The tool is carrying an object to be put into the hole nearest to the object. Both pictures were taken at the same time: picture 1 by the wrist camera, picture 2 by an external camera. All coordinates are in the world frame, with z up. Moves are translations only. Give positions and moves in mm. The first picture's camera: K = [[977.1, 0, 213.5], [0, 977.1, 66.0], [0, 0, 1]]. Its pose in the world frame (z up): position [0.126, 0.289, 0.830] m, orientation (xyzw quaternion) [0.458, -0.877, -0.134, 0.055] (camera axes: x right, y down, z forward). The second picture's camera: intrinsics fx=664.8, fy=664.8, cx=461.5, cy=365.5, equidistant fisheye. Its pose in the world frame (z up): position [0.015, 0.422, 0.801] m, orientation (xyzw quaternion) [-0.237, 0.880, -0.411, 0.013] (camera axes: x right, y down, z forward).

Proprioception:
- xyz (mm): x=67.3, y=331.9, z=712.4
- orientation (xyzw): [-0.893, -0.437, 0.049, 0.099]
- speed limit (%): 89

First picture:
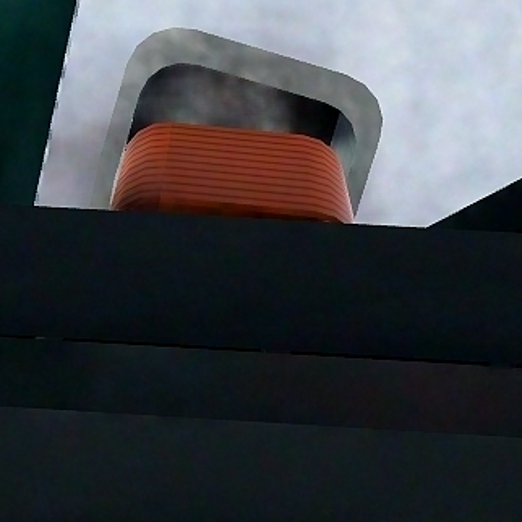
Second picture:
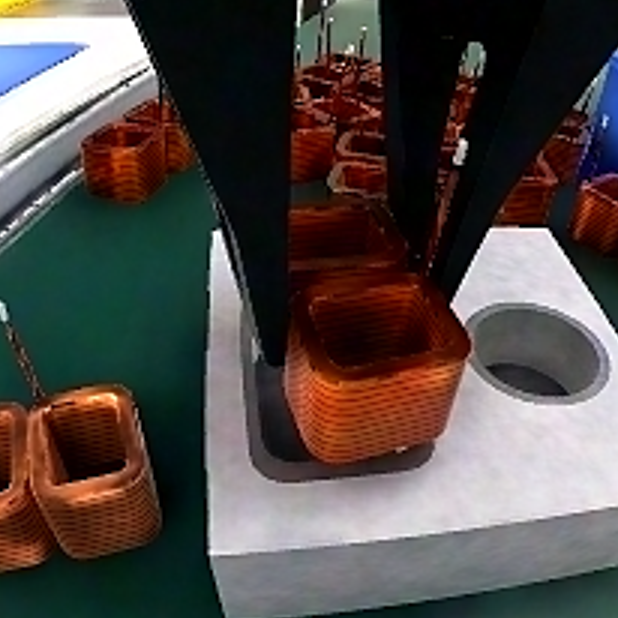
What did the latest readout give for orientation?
[-0.893, -0.437, 0.049, 0.099]

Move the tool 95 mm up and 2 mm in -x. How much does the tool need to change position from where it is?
x=-2.0, y=0.0, z=95.0
